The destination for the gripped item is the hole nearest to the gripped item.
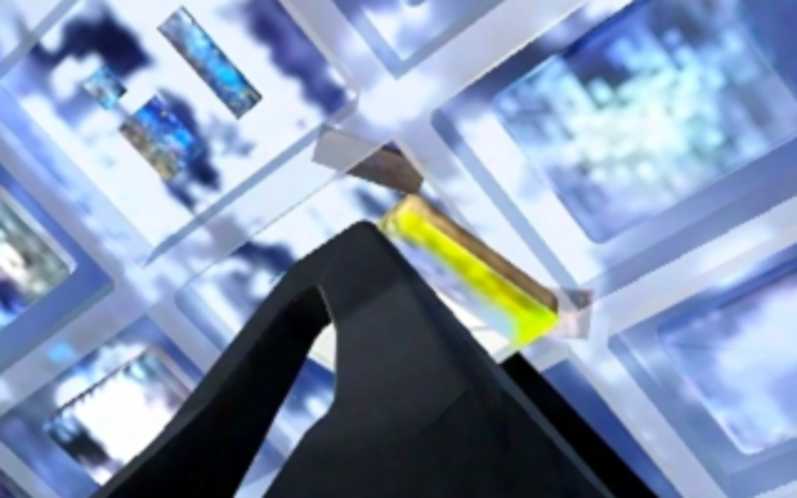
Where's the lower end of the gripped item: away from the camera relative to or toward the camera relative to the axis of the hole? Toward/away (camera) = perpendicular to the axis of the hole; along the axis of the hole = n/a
Toward
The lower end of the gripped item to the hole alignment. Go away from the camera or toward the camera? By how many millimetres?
Away, 8.3 mm
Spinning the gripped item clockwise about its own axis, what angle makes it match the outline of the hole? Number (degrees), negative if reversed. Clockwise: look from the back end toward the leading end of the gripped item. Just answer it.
+12
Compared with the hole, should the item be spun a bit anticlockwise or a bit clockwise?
clockwise
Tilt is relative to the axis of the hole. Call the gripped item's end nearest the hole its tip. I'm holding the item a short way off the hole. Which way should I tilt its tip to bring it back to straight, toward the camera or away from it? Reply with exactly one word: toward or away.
away
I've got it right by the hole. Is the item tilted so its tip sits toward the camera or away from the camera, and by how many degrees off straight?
Tip toward the camera, 11°
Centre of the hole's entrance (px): [348, 311]
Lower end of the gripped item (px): [414, 304]
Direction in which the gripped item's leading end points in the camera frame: [0.20, -0.62, 0.76]
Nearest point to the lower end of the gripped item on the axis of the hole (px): [341, 331]
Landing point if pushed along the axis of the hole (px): [419, 285]
